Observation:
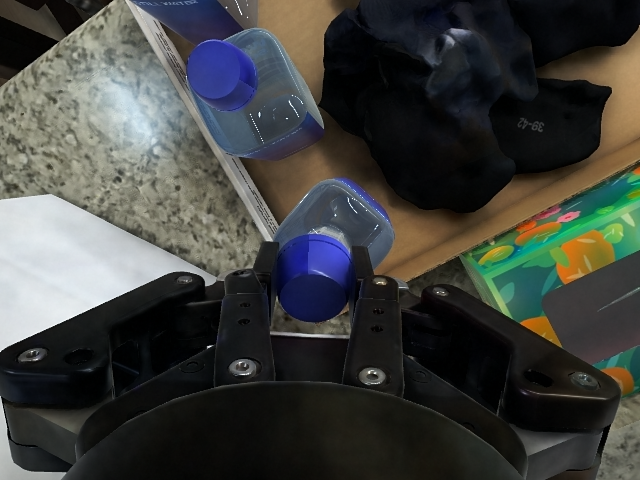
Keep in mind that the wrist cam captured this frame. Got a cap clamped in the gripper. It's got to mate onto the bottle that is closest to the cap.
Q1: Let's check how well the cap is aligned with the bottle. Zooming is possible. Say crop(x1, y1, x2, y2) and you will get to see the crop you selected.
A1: crop(260, 200, 380, 320)
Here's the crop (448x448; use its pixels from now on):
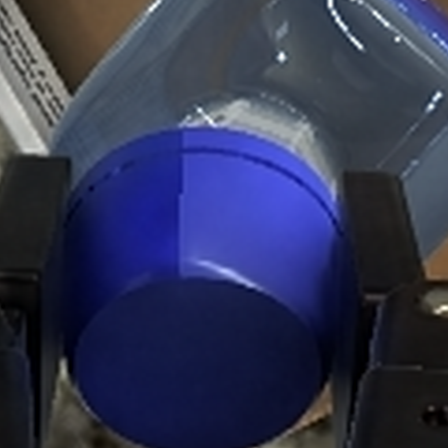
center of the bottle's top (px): [228, 216]
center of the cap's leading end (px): [203, 236]
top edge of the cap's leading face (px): [200, 121]
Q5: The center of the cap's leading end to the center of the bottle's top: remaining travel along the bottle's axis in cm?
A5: Unclear when looking along the axis: roughly 2.20 to 4.30 cm. A look from the side would settle it.
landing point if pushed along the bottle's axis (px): [234, 195]
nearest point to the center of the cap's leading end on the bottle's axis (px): [197, 260]
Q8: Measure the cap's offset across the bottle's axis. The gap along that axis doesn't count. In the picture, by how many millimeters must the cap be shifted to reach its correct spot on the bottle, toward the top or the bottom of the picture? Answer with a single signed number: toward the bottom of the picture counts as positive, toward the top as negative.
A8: +2.7 mm
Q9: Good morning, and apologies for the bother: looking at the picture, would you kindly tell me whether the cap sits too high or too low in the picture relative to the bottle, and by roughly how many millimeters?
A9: Too high, by 2.7 mm
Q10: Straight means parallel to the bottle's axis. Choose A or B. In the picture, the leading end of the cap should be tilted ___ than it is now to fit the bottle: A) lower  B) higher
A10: A
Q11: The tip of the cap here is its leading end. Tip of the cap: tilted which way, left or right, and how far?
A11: 6° to the left
